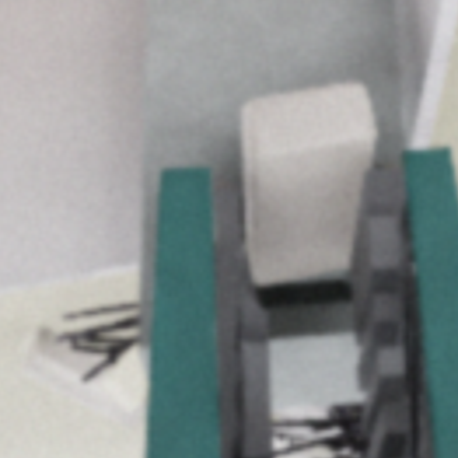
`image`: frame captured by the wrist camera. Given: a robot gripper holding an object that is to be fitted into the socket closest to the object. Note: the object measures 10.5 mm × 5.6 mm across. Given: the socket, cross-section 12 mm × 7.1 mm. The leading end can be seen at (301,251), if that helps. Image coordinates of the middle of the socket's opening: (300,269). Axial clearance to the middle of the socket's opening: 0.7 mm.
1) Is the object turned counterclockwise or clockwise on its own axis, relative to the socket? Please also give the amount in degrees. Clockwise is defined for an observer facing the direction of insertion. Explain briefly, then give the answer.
Across its leading end, its midline runs from (248,262) to (352,241)
Matched to the socket, that would run from (248,255) to (353,248)
So it's rolled about 9° counterclockwise
Final answer: counterclockwise, 9 degrees
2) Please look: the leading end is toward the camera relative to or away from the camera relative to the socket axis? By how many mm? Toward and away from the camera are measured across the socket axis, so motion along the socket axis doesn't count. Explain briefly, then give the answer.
Leading end at (301,251), socket at (300,269)
Gap along the axis ≈ 0.7 mm
Pushed straight in, it lands at (301,254)
Its miss has a component of 15.5 px away from the camera
Scale that way ≈ 9.83 px/mm
Offset = 15.5 / 9.83 = 1.6 mm
Final answer: away, 1.6 mm
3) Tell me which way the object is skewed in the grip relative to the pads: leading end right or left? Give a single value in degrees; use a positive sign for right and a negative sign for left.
0
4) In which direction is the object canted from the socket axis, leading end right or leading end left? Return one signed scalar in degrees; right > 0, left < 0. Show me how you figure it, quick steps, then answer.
Leading end at (301,251)
30 mm back along its center line: (309,128)
If it were straight, that would be at (303,133)
The difference has a component of 6.3 px right
At about 12.06 px/mm, that's 6.3 / 12.06 = 0.5 mm
Its tail end leans asin(0.5 / 30) = 1° that way, so its leading end points left
Final answer: -1
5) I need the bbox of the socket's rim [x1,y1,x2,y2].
[239, 231, 361, 309]
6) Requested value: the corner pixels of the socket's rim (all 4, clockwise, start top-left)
(239,239), (357,231), (361,300), (240,309)
